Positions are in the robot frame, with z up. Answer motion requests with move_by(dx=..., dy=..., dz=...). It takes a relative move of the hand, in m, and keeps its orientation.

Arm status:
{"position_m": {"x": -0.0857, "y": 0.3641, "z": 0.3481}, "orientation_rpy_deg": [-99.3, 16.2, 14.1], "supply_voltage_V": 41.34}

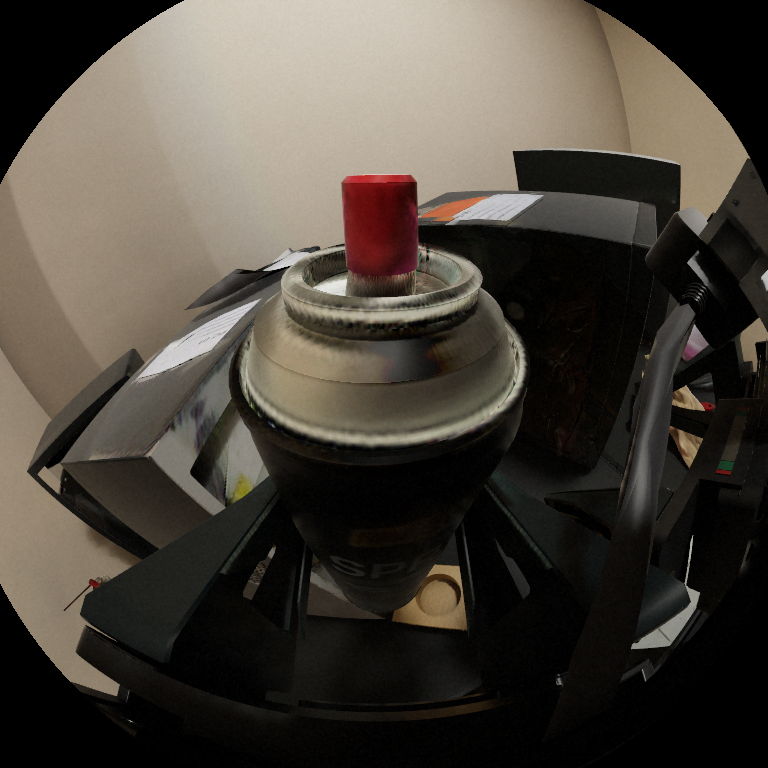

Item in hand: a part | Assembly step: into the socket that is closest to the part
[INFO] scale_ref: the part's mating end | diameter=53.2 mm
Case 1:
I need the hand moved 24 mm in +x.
move_by(dx=0.0240, dy=0.0000, dz=0.0000)
